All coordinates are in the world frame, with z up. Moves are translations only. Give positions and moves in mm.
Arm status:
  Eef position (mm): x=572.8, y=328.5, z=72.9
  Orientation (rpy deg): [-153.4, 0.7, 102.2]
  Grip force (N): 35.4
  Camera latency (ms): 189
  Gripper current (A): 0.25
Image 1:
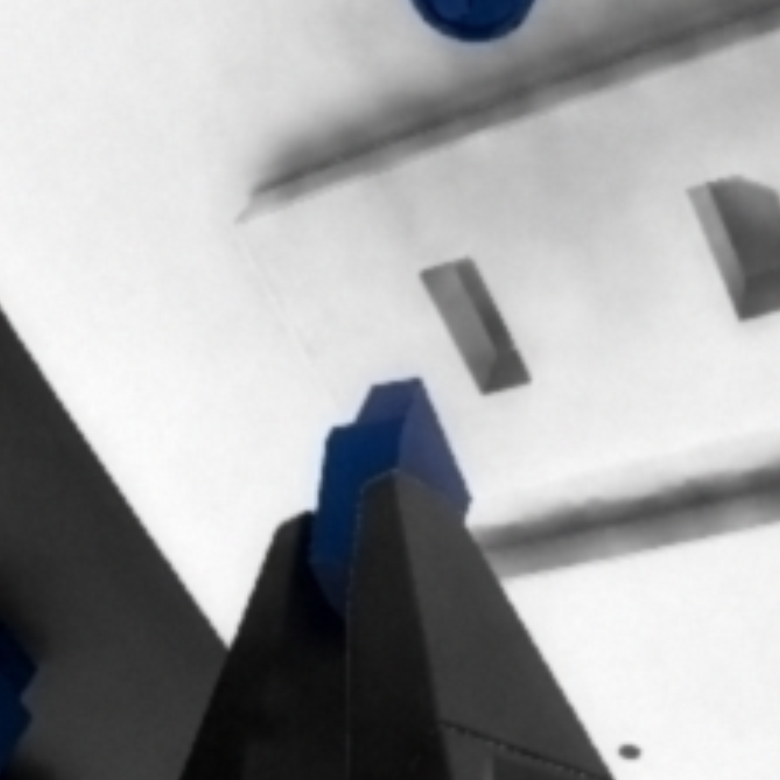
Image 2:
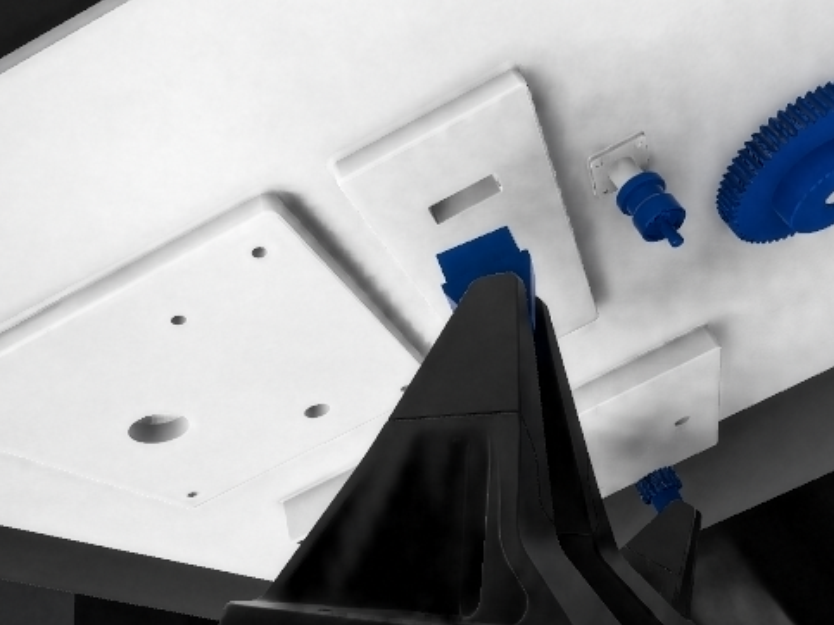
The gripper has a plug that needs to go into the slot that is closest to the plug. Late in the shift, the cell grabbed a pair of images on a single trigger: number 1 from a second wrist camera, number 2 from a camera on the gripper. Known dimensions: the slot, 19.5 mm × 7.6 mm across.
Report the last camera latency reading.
189 ms
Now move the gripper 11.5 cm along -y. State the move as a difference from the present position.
x=0.0, y=-115.0, z=0.0
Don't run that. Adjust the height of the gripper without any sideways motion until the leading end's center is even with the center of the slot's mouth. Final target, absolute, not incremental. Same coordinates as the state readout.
x=572.8, y=328.5, z=53.8
